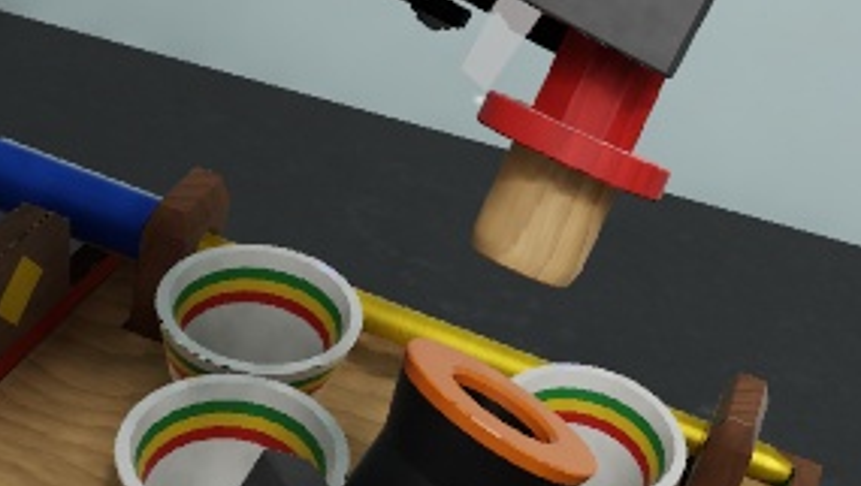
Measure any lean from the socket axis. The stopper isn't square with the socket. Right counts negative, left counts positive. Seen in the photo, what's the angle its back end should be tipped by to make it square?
-10°
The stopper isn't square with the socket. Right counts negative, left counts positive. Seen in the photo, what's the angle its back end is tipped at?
10°
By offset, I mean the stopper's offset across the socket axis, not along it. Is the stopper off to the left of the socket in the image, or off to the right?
It's off to the left.
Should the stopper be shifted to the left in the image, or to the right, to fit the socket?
It should be shifted to the right.
